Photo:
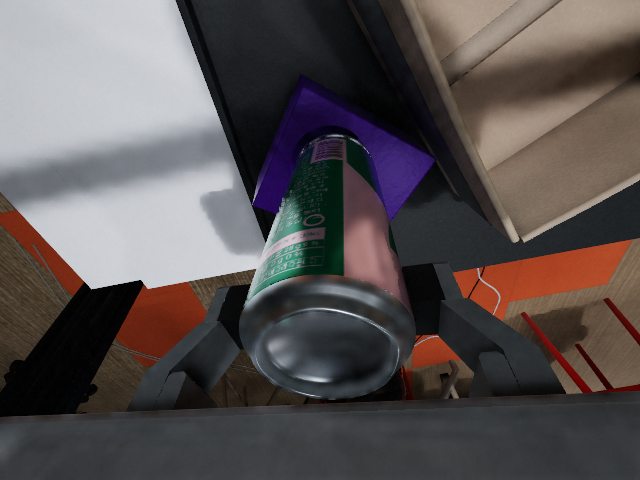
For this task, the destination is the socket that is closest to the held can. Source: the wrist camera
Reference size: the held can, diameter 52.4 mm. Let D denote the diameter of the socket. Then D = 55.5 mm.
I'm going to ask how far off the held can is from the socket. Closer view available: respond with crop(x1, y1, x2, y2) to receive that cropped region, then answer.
crop(210, 0, 580, 370)
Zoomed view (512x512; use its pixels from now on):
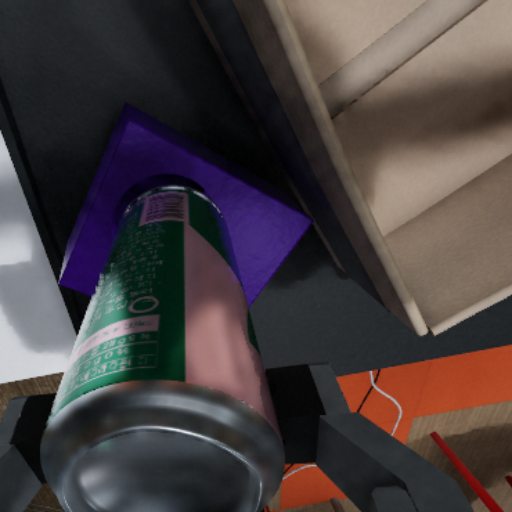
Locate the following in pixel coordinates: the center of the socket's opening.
(164, 228)
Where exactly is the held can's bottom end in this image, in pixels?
(172, 240)
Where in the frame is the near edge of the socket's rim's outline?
(149, 176)
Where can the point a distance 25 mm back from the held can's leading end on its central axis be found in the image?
(171, 263)
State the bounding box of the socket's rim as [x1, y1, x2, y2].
[111, 173, 217, 275]
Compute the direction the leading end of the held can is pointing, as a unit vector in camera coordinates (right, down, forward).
[0.06, -0.57, 0.82]
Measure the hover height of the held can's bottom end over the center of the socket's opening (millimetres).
24
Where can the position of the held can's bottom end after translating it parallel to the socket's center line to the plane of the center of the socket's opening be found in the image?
(166, 222)
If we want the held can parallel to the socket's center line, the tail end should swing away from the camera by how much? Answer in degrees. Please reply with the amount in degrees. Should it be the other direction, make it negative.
3
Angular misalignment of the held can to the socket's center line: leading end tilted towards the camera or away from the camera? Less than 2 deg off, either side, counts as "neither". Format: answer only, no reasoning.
Away
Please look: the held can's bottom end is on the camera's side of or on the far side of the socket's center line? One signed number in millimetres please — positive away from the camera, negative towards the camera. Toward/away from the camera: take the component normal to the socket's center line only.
-3
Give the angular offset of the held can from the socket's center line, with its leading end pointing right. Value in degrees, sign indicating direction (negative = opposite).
7
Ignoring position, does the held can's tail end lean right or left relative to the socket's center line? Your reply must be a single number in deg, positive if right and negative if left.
-7
